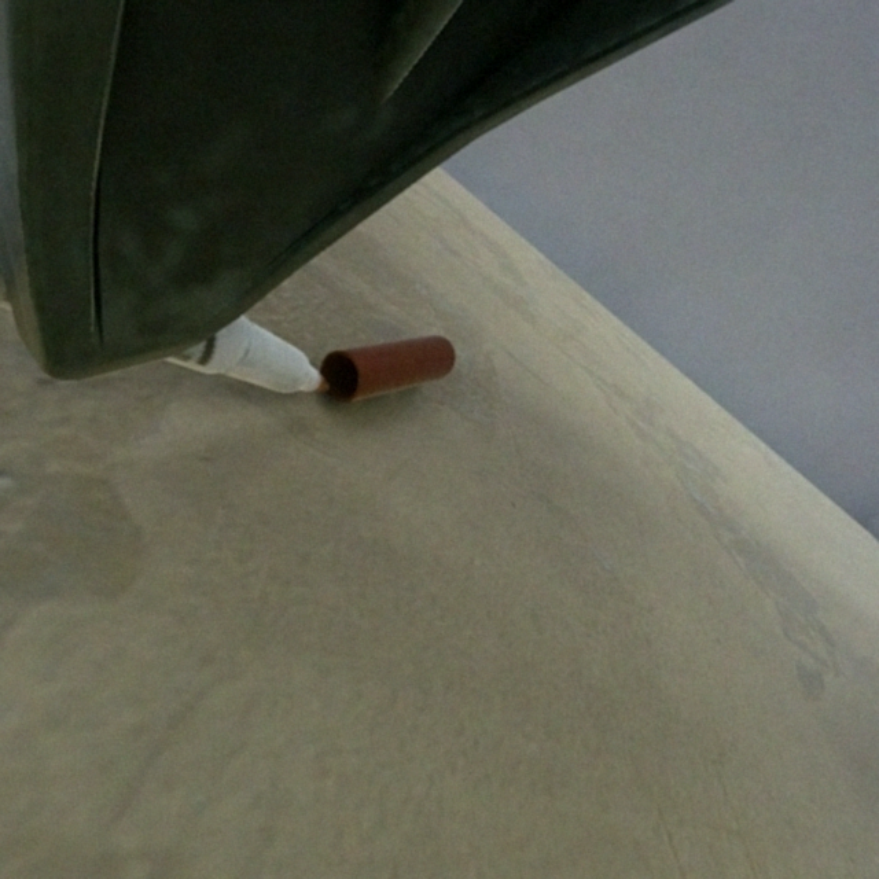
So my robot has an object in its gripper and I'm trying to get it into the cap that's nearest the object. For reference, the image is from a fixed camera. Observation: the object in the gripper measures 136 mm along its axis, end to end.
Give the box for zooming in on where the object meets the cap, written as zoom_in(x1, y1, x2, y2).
zoom_in(180, 260, 390, 470)
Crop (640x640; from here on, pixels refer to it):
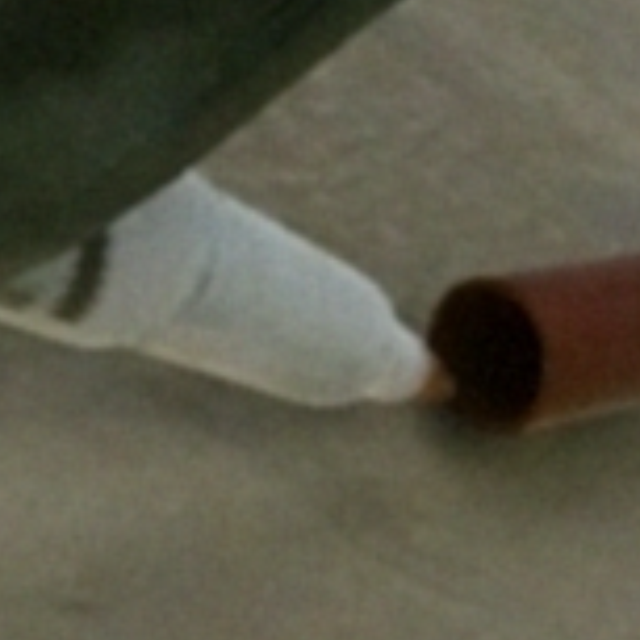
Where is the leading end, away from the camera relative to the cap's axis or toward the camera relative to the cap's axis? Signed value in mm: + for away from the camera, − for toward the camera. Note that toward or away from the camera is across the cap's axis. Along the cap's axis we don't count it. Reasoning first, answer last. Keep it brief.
Leading end at [445, 388], cap at [487, 357]
Gap along the axis ≈ 3.7 mm
Pushed straight in, it lands at [481, 380]
Its miss has a component of 11.2 px away from the camera
Scale that way ≈ 11.61 px/mm
Offset = 11.2 / 11.61 = 1.0 mm
=> 1.0
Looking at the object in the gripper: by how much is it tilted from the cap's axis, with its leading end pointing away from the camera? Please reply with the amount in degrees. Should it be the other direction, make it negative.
20
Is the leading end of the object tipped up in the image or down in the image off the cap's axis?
Down
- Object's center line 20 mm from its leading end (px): [293, 320]
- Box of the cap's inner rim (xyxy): [433, 287, 543, 425]
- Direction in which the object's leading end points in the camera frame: [0.21, 0.09, 0.97]
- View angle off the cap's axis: 39°
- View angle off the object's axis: 26°
